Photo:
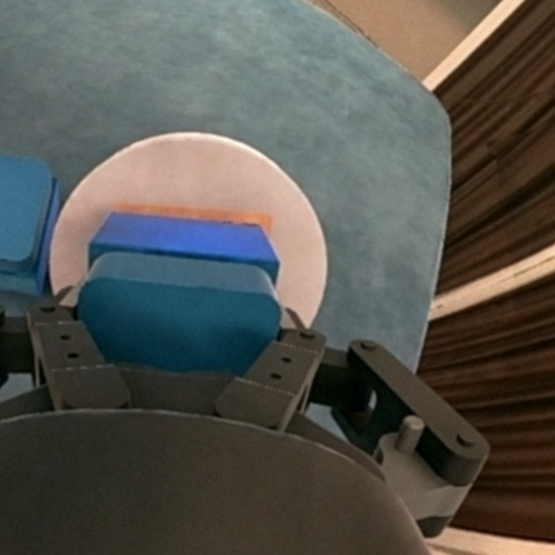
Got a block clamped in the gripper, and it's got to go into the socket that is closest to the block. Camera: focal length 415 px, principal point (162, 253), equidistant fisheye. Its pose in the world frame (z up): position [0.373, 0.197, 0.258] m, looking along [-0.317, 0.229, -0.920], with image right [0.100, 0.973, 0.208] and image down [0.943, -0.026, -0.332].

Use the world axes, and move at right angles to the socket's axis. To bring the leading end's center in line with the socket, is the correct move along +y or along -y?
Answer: +y
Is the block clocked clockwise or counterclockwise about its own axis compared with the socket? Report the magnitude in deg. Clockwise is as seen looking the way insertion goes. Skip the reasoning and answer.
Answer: 1° clockwise
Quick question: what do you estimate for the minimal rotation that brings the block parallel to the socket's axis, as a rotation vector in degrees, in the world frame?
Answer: [0, 0, 0]
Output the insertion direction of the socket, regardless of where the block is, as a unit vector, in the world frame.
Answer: [-0.63, 0.30, -0.72]
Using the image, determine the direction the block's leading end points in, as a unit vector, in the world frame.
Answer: [-0.63, 0.29, -0.72]
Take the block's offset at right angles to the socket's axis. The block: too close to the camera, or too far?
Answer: Too close
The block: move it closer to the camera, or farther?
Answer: Farther
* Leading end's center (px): (179, 288)
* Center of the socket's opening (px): (187, 282)
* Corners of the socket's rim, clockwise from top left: (123, 213), (261, 224), (243, 341), (121, 331)
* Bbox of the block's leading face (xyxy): [106, 211, 263, 354]
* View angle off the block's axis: 26°
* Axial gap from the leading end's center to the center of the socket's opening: 22.2 mm
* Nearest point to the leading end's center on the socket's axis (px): (185, 303)
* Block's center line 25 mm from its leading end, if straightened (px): (176, 318)
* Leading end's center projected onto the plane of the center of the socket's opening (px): (181, 267)
